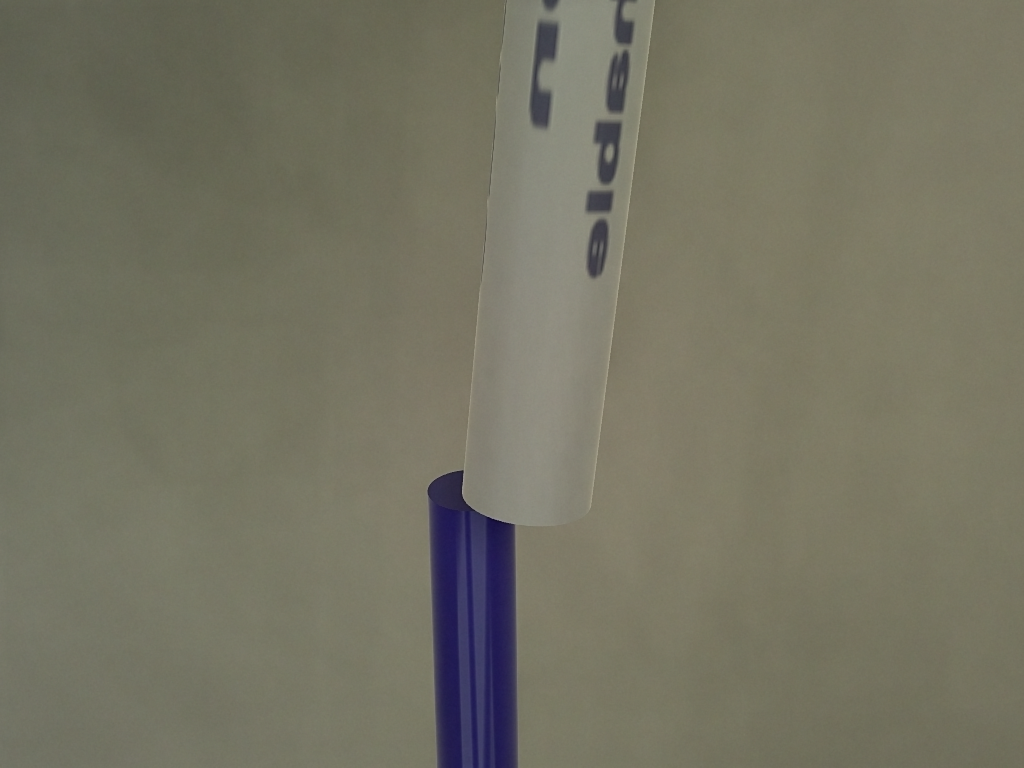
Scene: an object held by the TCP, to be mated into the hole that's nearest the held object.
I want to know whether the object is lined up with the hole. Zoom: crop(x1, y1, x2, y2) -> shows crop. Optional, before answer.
crop(300, 258, 810, 768)
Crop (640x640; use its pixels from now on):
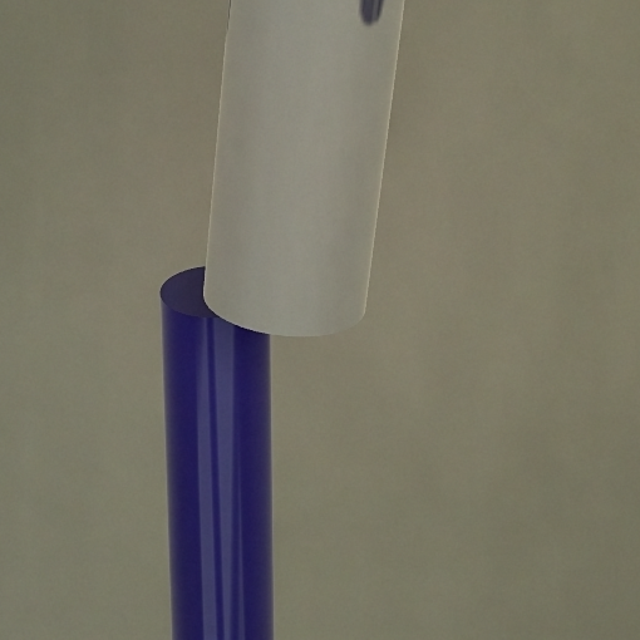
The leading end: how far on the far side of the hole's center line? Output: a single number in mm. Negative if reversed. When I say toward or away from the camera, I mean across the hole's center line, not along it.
5.6
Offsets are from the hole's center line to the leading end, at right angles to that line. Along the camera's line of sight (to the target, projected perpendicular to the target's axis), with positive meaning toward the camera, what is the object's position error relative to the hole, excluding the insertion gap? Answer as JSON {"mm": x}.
{"mm": -5.6}
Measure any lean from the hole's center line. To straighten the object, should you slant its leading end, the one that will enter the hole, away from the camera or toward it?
away
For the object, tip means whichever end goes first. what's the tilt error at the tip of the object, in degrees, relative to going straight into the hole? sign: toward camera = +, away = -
+4.2°
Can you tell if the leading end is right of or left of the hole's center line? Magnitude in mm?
Left, 3.7 mm
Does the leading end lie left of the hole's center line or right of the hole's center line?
Left
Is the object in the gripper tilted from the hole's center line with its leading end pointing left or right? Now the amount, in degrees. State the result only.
Left, 5.6°
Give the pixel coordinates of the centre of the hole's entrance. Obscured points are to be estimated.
[284, 300]
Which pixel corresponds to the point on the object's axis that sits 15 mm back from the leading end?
[220, 517]
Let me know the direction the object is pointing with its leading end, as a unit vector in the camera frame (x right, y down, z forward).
[-0.01, -0.92, -0.39]
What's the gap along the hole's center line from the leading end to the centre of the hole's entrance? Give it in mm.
2.4 mm
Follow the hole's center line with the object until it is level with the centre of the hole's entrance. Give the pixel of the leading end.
[218, 250]
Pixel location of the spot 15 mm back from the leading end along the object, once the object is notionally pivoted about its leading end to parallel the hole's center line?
[193, 527]
